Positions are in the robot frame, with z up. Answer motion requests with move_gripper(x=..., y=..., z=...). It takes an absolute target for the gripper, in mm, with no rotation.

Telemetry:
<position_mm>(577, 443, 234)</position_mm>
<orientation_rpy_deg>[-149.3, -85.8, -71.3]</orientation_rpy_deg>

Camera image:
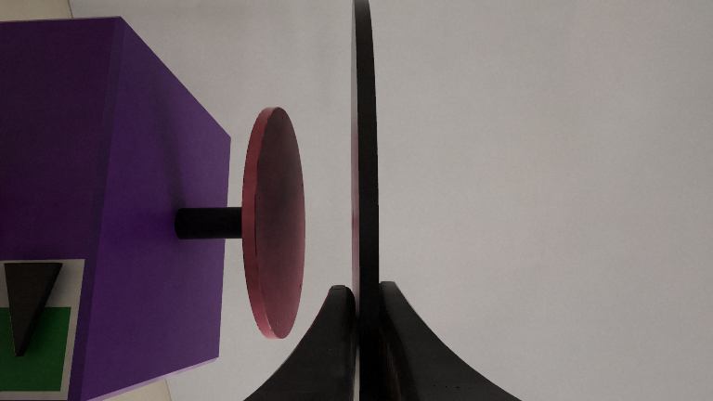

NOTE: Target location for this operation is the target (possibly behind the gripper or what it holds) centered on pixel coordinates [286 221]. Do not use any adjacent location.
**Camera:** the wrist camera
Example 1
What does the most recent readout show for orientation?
[-149.3, -85.8, -71.3]

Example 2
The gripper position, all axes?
(577, 443, 234)

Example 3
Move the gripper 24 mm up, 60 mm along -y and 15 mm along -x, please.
move_gripper(x=562, y=383, z=258)
